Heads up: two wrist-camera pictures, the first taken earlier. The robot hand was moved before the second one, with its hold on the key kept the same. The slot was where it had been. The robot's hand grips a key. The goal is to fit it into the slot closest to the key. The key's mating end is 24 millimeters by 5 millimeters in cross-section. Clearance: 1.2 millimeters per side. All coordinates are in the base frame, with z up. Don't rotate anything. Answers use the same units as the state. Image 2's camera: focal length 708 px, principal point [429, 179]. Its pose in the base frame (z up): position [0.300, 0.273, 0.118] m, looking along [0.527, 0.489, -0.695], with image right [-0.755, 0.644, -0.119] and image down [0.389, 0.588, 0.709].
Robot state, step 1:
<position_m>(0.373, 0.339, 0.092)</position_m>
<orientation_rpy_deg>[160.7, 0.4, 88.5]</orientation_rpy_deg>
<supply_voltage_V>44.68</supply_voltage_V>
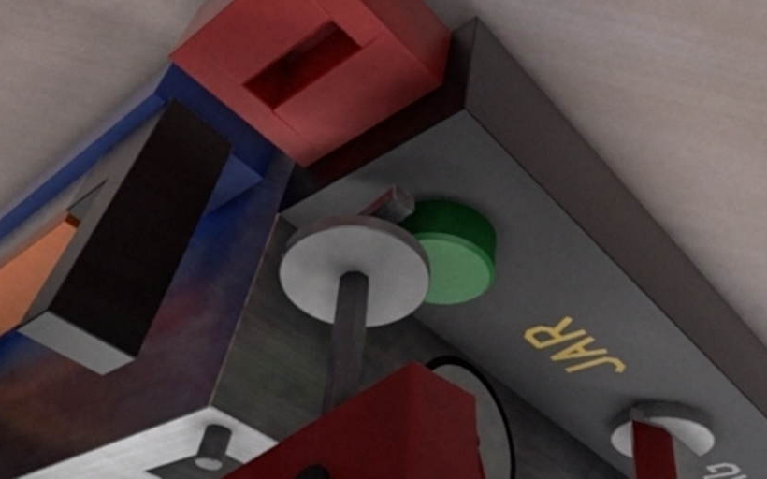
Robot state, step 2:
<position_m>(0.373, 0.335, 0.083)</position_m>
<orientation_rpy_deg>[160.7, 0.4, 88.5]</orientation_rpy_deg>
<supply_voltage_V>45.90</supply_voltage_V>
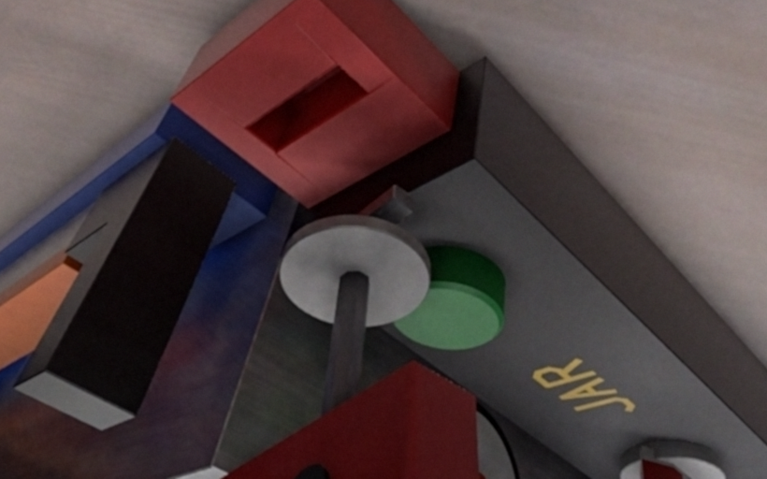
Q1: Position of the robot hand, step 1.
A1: (0.373, 0.339, 0.092)

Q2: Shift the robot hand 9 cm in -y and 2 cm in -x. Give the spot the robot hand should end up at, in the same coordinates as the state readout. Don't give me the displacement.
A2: (0.353, 0.245, 0.083)

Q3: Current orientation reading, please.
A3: [160.7, 0.4, 88.5]
